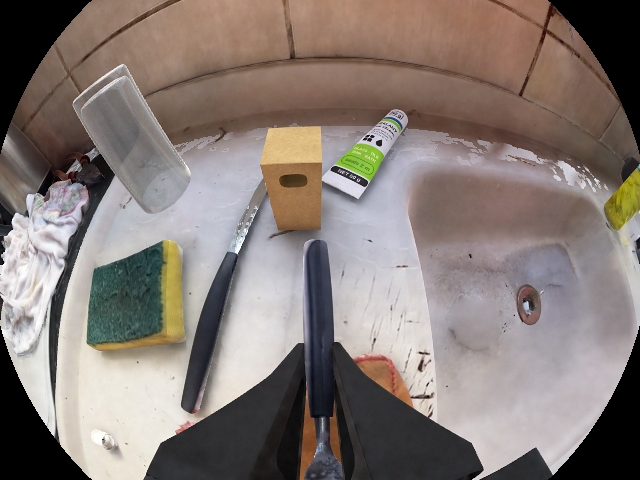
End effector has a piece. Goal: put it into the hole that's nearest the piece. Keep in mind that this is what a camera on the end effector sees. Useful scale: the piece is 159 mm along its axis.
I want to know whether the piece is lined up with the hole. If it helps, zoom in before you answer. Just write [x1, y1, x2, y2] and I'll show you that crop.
[180, 80, 430, 330]
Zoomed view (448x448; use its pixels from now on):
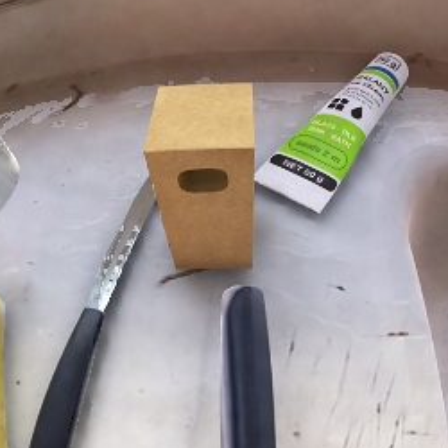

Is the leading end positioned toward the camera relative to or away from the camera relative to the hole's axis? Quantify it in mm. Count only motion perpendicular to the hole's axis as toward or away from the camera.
Away, 11.9 mm

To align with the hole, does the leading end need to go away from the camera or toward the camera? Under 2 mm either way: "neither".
Toward

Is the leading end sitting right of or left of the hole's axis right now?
Right

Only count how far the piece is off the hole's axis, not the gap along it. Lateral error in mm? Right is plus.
12.9 mm

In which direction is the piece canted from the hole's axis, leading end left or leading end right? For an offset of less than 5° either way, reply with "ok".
ok

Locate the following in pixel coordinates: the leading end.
(243, 288)

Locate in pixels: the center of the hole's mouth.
(203, 181)

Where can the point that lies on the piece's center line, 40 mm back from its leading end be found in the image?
(247, 423)

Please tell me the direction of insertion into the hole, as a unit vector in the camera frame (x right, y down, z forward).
[-0.02, -0.88, 0.48]

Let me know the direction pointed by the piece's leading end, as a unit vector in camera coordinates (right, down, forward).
[-0.03, -0.87, 0.49]

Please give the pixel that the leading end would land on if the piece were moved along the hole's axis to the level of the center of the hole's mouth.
(242, 206)

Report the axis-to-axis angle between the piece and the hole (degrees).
1°
